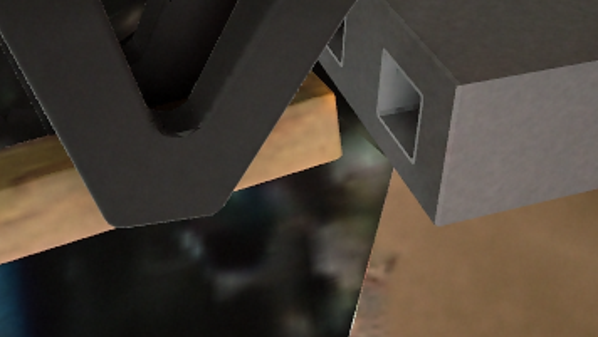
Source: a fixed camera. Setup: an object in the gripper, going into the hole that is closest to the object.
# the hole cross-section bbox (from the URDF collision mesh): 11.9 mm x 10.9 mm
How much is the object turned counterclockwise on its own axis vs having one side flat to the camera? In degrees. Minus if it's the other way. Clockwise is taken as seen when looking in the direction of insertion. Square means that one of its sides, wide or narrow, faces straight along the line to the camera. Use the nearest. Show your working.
Across its leading end, its midline runs from (320, 77) to (328, 141)
Square to the camera, that would run from (314, 74) to (335, 145)
So it's rolled about 29° clockwise
=> -29

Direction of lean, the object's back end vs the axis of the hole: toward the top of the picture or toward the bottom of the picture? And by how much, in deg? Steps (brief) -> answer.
Leading end at (324, 110)
30 mm back along its center line: (106, 173)
If it were straight, that would be at (101, 150)
The difference has a component of 24.0 px toward the bottom of the picture
At about 7.92 px/mm, that's 24.0 / 7.92 = 3.0 mm
Its back end leans asin(3.0 / 30) = 6° that way, so its leading end points toward the top of the picture
=> Down, 6°

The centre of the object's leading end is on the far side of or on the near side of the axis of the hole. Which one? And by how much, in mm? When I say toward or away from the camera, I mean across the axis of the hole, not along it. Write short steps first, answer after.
Leading end at (324, 110), hole at (398, 106)
Gap along the axis ≈ 11.2 mm
Pushed straight in, it lands at (399, 96)
Its miss has a component of 2.4 px to the near side
Scale that way ≈ 2.85 px/mm
Offset = 2.4 / 2.85 = 0.8 mm
=> Near side, 0.8 mm

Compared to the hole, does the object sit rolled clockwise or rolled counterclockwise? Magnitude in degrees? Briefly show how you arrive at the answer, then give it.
Across its leading end, its midline runs from (320, 77) to (328, 141)
Matched to the hole, that would run from (322, 80) to (326, 138)
So it's rolled about 10° counterclockwise
=> Counterclockwise, 10°

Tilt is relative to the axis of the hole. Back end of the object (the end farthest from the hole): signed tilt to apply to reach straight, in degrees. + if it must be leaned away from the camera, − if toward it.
-3°

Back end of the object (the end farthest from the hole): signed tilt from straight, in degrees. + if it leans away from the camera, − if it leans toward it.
3°

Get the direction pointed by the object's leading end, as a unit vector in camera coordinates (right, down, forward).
[0.92, -0.27, 0.28]

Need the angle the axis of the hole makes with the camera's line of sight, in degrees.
66°

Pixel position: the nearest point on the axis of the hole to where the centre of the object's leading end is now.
(324, 119)

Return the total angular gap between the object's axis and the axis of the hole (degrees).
6°
